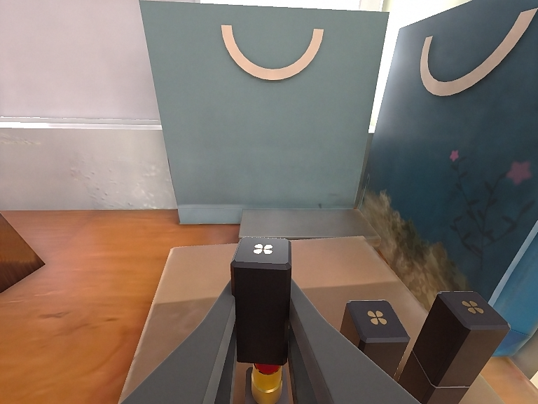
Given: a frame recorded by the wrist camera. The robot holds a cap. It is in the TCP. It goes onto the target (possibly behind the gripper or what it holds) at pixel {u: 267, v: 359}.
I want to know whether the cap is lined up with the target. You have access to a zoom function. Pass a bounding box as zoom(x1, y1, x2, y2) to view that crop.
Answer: zoom(170, 214, 360, 404)
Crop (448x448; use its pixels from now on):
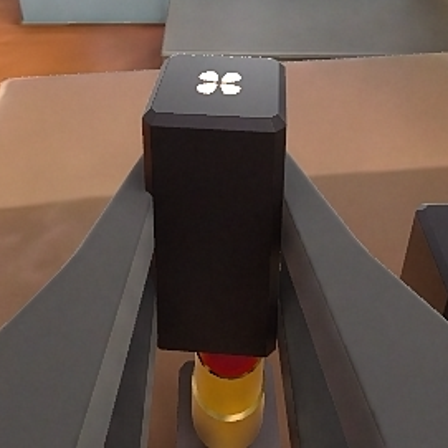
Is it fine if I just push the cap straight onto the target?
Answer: No. Tilt the cap's top 7° towards the camera, pivoting on its leading end. Move the cap 2.4 mm right. Then guide it straight on.
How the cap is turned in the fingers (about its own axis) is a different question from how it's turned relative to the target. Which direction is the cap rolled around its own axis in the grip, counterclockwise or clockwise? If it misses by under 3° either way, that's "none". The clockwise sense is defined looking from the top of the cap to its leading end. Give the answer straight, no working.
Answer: clockwise
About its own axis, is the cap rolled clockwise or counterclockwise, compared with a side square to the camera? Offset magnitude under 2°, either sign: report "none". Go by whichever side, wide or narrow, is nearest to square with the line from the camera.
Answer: clockwise
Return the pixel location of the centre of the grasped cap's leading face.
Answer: [218, 299]
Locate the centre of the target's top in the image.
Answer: [230, 342]
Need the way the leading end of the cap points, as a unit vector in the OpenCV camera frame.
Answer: [-0.01, 0.95, 0.32]
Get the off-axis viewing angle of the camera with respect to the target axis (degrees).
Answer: 31°
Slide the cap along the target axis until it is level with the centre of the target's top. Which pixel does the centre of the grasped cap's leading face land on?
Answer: [217, 340]
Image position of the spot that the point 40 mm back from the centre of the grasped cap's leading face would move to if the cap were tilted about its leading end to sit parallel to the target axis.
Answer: [222, 125]
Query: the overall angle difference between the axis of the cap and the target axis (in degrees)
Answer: 8°
